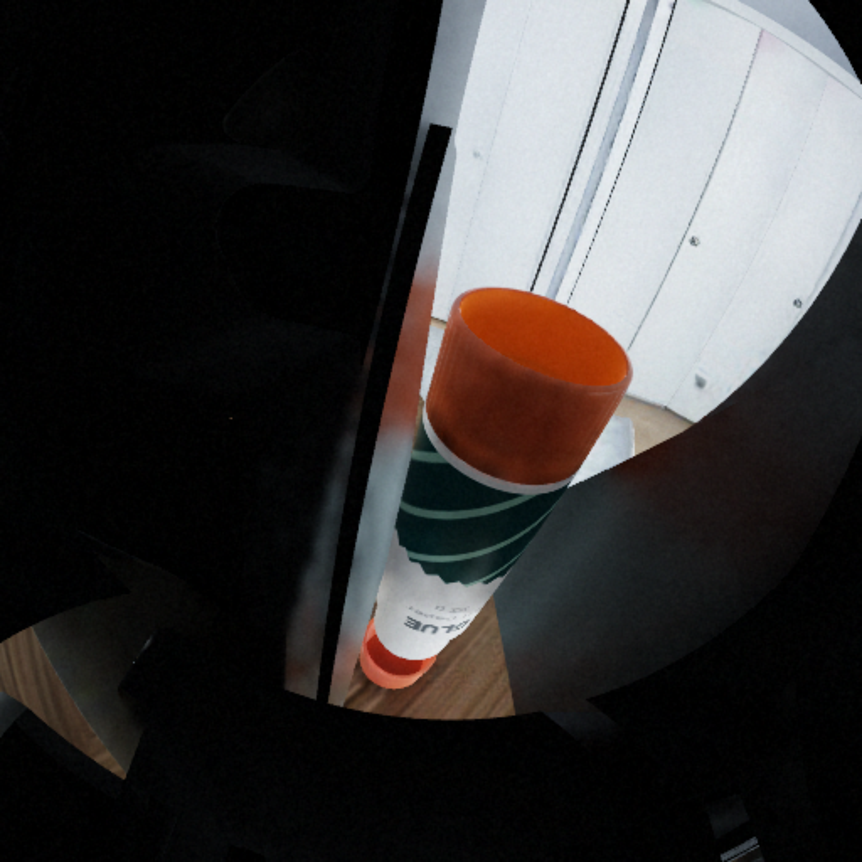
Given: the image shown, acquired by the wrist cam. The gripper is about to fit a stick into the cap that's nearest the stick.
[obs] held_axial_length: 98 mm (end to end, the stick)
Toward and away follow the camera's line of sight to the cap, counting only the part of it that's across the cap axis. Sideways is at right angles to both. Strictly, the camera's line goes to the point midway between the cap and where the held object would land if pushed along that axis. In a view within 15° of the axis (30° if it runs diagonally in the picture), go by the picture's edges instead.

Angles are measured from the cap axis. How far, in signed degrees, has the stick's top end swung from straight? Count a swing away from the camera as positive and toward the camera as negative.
+4°
